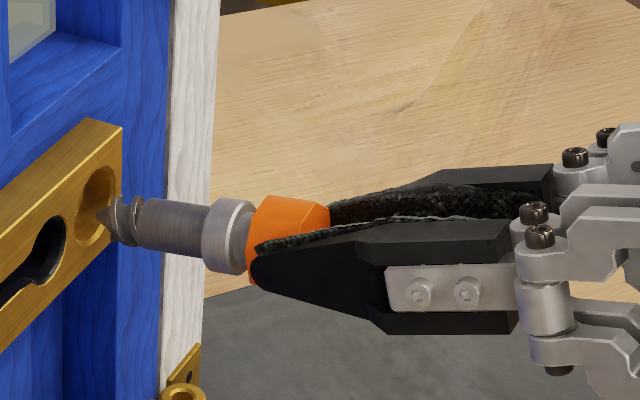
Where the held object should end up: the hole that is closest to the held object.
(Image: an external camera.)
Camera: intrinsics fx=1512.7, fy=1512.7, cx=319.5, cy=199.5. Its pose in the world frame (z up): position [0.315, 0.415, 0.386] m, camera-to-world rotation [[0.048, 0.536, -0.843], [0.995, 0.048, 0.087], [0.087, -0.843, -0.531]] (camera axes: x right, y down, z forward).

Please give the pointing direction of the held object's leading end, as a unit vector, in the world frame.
[-0.43, -0.89, -0.17]
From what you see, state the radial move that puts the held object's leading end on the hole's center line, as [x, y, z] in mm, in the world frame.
[-1.1, 0.5, 1.4]
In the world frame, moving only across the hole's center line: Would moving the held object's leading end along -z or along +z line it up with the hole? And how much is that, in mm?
+z, 1.4 mm
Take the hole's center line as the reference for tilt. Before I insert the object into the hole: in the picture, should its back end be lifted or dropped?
Dropped
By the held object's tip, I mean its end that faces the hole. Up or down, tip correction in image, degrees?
Up 7°
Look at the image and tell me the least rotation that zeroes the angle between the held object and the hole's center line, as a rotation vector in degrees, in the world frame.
[-9, 4, 1]
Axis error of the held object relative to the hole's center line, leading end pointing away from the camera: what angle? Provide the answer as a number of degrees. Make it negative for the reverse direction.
+7
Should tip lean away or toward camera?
toward
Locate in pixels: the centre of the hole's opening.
[94, 205]
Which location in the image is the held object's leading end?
[97, 215]
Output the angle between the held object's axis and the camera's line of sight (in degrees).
60°
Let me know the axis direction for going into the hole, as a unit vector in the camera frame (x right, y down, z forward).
[-0.92, -0.27, 0.27]
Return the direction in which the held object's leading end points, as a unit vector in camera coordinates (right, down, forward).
[-0.92, -0.13, 0.38]
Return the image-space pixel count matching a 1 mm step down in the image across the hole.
4.3
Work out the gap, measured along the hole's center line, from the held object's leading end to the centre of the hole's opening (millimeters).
1.5 mm
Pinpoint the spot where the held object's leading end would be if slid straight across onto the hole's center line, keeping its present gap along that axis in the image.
[99, 207]
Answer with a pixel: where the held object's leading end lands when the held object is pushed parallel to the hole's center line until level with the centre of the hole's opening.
[91, 213]
